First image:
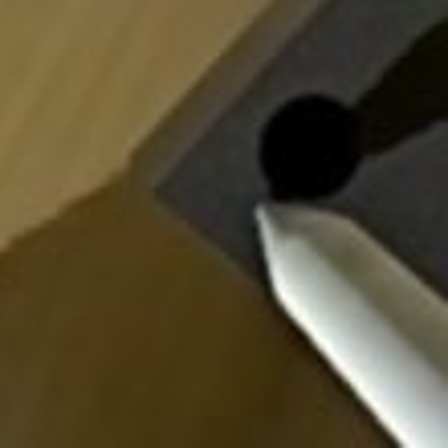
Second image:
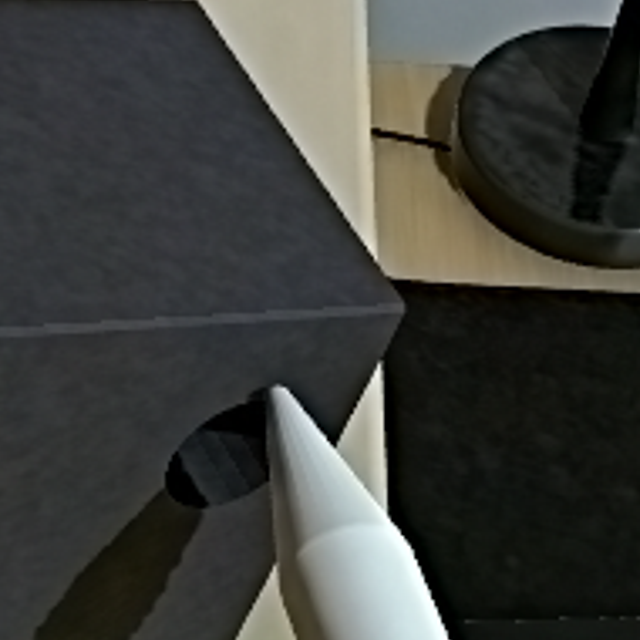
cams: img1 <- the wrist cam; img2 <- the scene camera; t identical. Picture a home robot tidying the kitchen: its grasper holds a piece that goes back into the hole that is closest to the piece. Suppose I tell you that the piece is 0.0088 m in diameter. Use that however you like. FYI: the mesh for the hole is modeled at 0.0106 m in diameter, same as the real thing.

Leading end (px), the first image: (264, 208)
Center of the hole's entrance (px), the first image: (311, 147)
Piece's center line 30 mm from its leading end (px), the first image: (376, 320)
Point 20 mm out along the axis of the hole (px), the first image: (355, 172)
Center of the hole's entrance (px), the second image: (234, 455)
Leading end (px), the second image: (274, 391)
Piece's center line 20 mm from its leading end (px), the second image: (359, 607)
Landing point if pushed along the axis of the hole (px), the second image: (267, 381)
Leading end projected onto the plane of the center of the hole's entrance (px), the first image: (263, 206)

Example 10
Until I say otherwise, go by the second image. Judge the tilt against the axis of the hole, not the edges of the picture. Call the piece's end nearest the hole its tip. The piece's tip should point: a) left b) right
a

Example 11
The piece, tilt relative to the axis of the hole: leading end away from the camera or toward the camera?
Away

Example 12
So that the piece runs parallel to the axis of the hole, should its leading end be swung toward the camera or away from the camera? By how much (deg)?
Toward, 9°

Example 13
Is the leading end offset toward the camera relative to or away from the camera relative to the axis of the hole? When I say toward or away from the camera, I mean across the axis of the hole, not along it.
Toward

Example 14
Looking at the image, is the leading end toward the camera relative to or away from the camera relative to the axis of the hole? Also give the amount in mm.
Toward, 5.5 mm

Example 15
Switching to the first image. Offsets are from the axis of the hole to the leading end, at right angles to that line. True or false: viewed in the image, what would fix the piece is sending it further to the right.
True

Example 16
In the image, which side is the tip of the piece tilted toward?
Left

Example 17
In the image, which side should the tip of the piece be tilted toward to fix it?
Right
